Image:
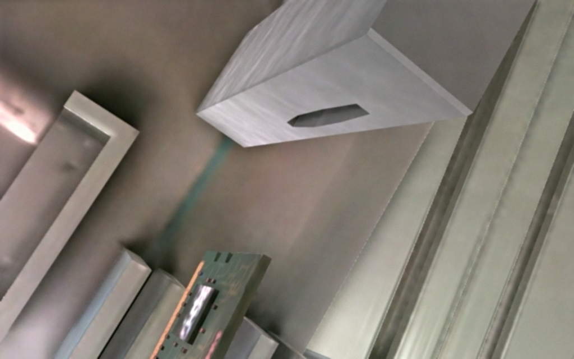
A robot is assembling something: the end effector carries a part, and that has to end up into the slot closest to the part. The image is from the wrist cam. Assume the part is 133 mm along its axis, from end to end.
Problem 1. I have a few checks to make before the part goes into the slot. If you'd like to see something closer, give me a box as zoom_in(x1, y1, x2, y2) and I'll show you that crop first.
zoom_in(120, 19, 460, 359)
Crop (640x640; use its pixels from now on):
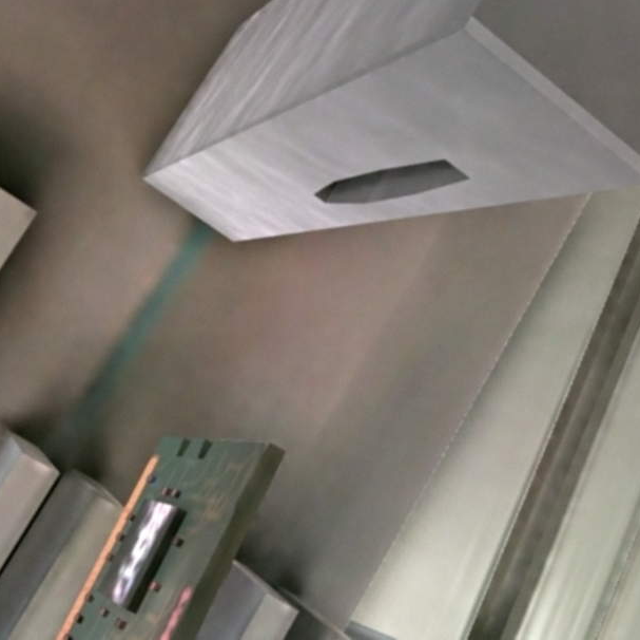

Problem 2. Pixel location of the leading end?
(215,442)

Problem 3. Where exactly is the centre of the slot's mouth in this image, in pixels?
(378,186)

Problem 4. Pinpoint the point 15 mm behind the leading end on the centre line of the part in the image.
(137,594)

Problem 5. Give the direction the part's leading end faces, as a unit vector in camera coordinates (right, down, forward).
[0.43, -0.86, 0.28]

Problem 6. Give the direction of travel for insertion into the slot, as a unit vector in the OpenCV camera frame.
[0.51, -0.84, 0.17]

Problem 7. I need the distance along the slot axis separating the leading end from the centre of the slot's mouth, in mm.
27.6 mm

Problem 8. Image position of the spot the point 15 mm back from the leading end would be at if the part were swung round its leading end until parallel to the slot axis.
(126,587)

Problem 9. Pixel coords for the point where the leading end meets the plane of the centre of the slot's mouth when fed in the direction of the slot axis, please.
(366,193)

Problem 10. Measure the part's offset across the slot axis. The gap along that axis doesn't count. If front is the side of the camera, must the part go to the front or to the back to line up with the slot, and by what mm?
To the front, 4.2 mm.

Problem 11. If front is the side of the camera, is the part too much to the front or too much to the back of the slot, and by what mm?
Too much to the back, 4.2 mm.

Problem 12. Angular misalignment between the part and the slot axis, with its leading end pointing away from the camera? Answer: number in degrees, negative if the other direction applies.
6

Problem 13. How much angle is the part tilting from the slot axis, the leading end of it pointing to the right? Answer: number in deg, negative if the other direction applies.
-4

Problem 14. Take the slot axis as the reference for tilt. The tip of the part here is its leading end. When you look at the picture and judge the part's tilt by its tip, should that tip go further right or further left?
The tip should go further right.

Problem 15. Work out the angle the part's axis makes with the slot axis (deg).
8°
